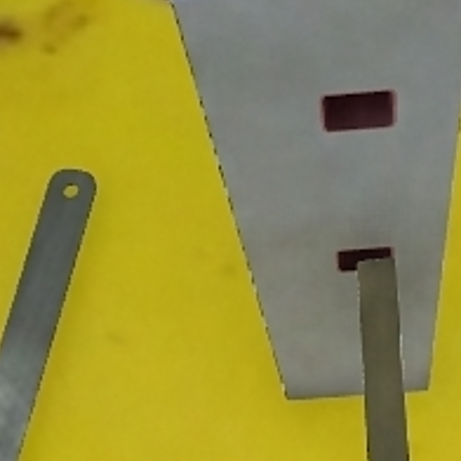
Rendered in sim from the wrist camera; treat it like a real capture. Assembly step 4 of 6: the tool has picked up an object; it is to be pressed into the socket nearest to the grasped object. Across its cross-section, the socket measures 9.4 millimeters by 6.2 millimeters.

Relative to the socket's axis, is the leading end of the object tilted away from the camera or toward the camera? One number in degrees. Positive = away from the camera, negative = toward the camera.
+1
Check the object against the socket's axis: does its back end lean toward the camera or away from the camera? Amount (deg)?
1° toward
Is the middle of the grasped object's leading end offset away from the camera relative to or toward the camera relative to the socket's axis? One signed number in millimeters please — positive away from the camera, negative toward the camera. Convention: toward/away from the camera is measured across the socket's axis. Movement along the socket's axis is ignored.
-10
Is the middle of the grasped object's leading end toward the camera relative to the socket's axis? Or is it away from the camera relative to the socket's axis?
toward
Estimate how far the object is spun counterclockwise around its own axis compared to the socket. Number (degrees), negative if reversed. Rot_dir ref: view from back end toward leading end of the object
+5
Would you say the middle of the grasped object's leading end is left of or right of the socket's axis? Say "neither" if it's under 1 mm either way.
right
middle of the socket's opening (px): (365, 259)
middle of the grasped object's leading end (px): (376, 263)
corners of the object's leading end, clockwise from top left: (356, 260), (394, 255), (396, 266), (358, 271)
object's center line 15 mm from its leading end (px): (381, 349)
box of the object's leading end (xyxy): [356, 255, 396, 271]
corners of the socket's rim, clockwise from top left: (337, 251), (392, 247), (391, 268), (339, 272)
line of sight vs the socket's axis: 57°
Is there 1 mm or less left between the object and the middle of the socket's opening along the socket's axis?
no
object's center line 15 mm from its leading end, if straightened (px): (382, 350)
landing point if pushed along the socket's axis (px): (373, 223)
